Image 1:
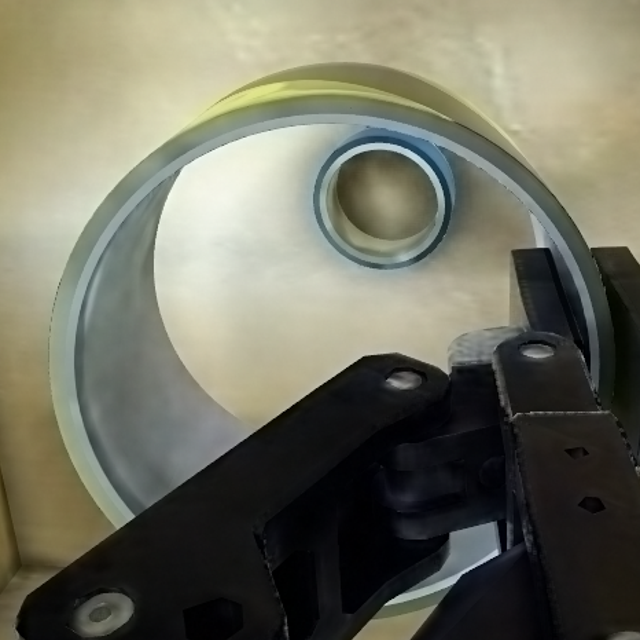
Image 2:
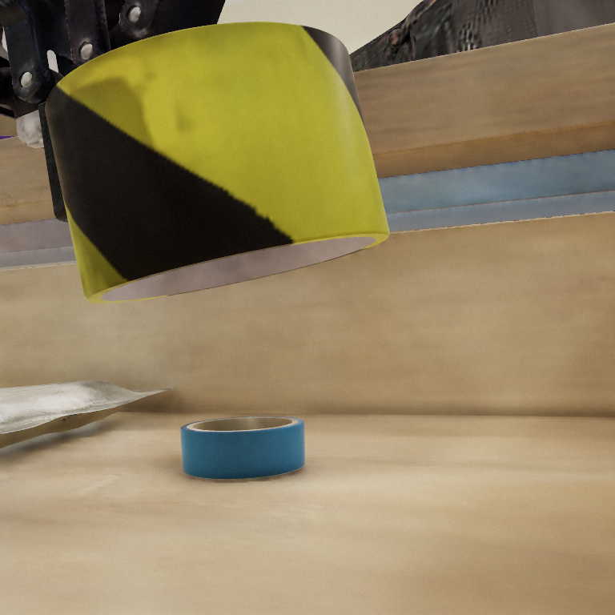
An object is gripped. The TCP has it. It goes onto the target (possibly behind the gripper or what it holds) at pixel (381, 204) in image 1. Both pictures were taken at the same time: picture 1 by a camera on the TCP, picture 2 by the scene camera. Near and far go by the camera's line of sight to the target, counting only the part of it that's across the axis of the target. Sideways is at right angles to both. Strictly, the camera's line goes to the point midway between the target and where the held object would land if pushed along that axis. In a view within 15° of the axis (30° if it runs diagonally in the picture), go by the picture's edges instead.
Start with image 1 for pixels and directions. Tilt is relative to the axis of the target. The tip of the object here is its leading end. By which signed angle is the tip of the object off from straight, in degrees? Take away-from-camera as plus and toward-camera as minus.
+8°
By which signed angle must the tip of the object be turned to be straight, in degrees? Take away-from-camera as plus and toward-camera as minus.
-8°
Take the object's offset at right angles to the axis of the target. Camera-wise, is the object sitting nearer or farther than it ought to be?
farther
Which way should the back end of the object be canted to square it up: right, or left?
It should be canted left.
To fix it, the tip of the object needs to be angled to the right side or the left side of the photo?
It needs to be angled to the right side.
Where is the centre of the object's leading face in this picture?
(347, 276)
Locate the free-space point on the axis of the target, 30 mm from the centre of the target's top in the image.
(360, 246)
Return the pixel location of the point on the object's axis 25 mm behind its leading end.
(342, 318)
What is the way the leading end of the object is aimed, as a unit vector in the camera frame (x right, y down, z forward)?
[-0.04, -0.26, 0.96]
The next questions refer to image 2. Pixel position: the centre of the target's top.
(242, 423)
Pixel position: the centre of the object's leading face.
(241, 270)
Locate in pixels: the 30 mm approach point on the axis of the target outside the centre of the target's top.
(238, 316)
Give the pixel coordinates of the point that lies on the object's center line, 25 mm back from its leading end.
(222, 185)
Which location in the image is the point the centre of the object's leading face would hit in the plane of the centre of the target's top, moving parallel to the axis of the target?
(246, 422)
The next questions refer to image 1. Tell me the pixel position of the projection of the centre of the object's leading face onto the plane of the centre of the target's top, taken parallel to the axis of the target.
(380, 210)
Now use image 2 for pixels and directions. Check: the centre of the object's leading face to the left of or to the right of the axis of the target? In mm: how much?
1 mm right
